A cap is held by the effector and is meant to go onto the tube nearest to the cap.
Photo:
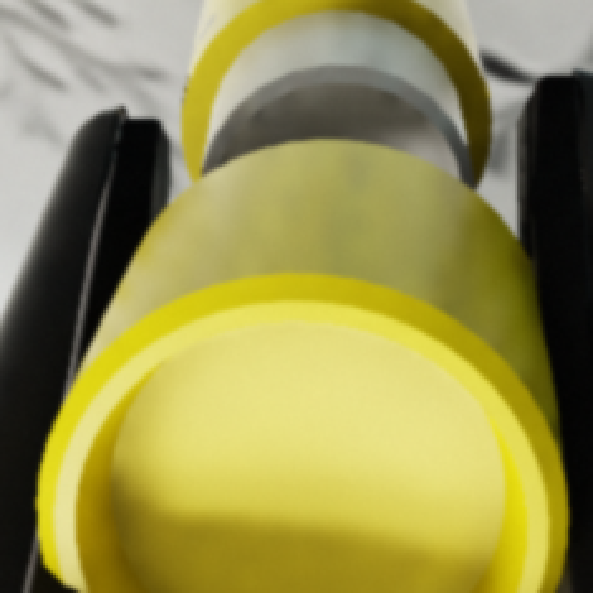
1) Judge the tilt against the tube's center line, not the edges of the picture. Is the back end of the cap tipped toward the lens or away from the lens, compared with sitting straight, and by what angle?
Toward the lens, 2.1°
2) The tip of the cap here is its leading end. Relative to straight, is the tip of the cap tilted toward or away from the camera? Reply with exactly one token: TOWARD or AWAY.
AWAY
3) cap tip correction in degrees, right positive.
-3.8
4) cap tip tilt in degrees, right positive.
3.8
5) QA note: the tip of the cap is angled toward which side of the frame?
Right
